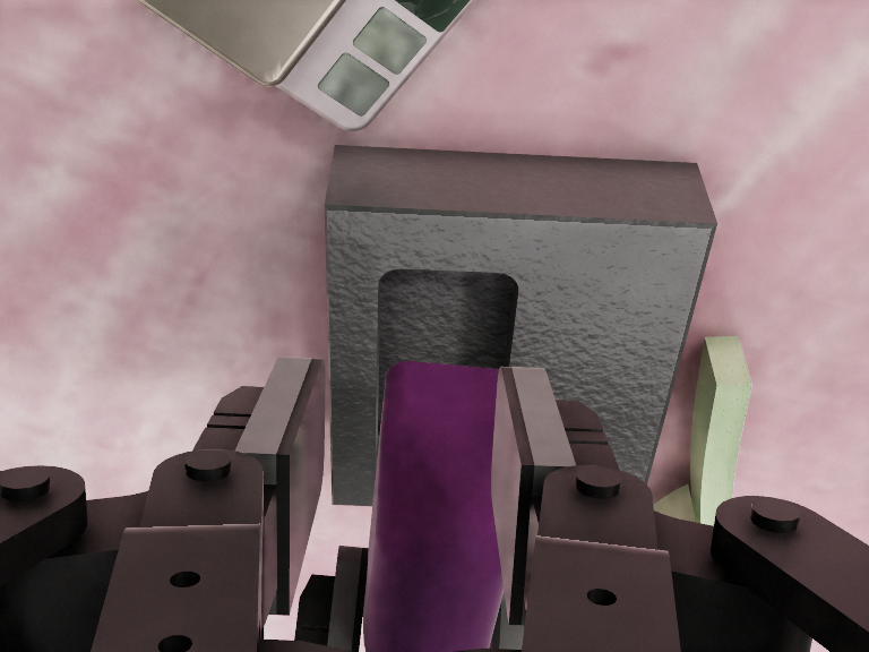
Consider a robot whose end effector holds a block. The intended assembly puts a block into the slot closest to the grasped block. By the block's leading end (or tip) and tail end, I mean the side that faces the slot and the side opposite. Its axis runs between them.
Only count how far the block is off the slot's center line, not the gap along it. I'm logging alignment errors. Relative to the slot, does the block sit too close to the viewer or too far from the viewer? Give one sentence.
It sits too far from the viewer.

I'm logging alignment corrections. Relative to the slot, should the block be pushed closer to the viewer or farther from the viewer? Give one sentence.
It should be pushed closer to the viewer.

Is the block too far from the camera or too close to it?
Too far from the camera, by 2 mm.

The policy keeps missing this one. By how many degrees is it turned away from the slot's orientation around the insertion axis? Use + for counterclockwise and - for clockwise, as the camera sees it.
-3°

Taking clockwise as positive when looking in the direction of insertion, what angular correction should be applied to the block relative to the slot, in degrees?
-3°

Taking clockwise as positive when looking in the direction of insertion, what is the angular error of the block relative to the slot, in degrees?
3°
